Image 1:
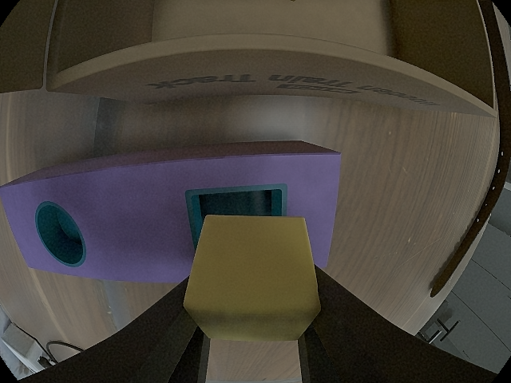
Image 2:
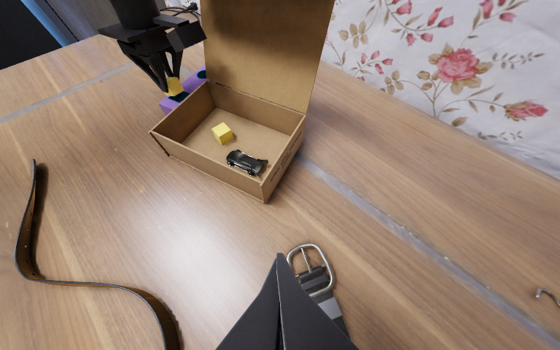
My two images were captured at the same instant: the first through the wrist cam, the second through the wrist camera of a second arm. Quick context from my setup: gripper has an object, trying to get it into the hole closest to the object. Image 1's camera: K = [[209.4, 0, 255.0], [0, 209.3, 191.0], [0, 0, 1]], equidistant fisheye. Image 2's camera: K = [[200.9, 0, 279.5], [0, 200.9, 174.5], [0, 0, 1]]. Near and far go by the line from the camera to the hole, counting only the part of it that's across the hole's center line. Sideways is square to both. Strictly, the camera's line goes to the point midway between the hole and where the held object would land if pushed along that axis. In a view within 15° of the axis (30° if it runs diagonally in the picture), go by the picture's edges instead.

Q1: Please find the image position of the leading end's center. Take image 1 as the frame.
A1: (254, 245)
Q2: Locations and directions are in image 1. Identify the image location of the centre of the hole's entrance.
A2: (239, 232)
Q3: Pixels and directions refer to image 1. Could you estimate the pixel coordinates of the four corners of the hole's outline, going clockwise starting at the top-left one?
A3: (190, 195), (282, 188), (279, 261), (203, 268)
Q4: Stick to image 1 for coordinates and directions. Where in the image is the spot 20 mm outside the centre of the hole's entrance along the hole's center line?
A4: (245, 272)
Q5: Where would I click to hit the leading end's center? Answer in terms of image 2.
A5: (175, 93)
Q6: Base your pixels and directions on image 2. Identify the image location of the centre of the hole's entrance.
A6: (178, 95)
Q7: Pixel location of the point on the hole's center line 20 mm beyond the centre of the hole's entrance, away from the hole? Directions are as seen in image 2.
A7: (174, 86)
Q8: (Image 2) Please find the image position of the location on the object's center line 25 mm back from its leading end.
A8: (167, 79)
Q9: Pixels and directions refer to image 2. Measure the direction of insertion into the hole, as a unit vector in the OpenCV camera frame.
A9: [0.01, 0.50, 0.86]
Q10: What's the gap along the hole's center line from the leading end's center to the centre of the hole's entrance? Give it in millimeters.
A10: 8 mm
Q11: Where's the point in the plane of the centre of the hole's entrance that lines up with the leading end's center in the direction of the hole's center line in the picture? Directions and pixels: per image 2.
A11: (177, 97)
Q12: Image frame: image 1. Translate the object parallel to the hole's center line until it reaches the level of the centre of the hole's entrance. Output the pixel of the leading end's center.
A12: (251, 232)
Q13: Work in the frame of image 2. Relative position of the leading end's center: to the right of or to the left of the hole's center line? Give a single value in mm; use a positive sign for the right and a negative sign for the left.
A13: -4
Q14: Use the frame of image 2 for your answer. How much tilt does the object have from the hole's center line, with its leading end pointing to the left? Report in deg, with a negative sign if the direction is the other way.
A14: -1
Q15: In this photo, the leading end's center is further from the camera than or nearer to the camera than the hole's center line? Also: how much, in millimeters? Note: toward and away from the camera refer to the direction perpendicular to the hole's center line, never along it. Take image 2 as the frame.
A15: Nearer, 2 mm
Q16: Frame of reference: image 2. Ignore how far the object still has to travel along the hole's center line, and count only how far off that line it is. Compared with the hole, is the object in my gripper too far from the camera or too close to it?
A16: It's too close to the camera.
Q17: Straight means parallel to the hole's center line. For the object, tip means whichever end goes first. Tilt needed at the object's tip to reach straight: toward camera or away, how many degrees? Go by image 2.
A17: Away, 20°
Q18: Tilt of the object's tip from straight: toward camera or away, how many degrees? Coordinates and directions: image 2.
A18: Toward, 20°
